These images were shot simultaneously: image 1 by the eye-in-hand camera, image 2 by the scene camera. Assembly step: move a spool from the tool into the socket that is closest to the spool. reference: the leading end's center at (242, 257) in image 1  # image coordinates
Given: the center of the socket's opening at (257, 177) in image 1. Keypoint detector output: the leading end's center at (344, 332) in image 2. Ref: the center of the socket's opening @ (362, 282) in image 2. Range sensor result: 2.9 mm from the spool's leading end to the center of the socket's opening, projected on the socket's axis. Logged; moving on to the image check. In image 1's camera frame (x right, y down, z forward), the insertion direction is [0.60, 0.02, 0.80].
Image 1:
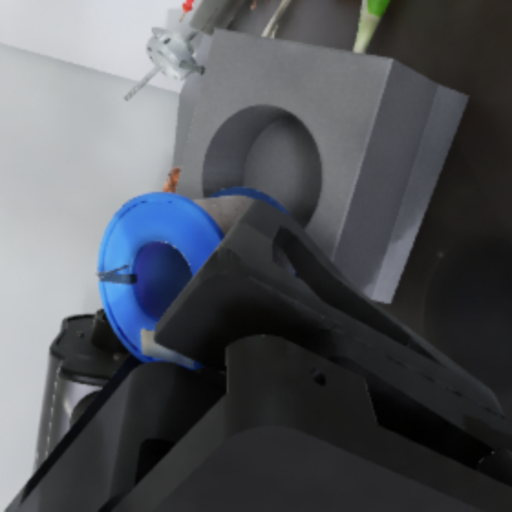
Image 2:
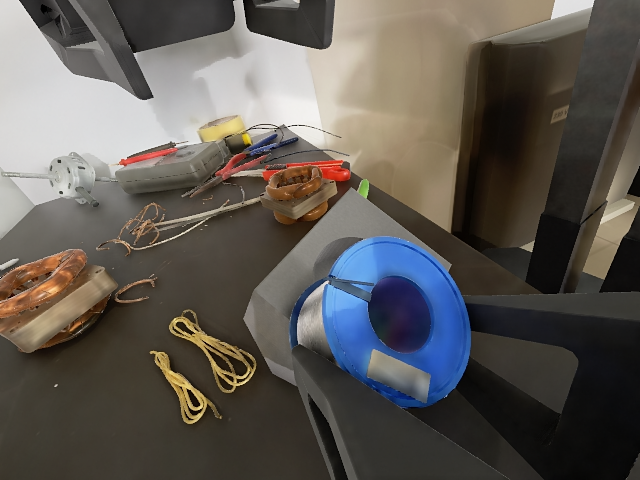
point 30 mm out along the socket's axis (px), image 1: (198, 174)
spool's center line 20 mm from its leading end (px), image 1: (207, 268)
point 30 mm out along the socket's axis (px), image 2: (395, 253)
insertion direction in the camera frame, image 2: [-0.31, 0.49, 0.82]
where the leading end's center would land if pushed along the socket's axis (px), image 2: (342, 334)
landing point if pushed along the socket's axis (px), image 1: (248, 256)

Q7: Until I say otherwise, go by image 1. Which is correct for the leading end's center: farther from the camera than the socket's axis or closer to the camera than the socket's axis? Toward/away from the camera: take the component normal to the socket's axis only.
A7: farther

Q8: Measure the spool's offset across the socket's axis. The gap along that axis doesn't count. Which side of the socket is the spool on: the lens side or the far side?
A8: the far side

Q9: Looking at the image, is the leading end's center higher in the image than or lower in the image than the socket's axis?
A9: lower

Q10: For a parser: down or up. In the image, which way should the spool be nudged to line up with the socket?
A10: up

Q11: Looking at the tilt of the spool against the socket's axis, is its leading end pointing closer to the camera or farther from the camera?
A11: farther

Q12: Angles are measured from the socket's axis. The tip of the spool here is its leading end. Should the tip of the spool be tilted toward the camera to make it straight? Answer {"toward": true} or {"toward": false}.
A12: {"toward": true}

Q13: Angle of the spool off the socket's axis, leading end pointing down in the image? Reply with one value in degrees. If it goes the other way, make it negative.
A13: -5

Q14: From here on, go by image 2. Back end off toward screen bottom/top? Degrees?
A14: Toward screen bottom, 5°

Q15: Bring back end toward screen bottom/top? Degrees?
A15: Toward screen top, 5°

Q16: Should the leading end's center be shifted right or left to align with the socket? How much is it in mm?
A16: 11.4 mm right

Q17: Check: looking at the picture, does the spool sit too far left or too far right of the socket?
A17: Too far left

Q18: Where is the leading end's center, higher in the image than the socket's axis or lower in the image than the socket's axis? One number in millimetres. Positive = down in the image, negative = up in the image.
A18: 24.4

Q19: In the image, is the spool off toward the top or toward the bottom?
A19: Bottom
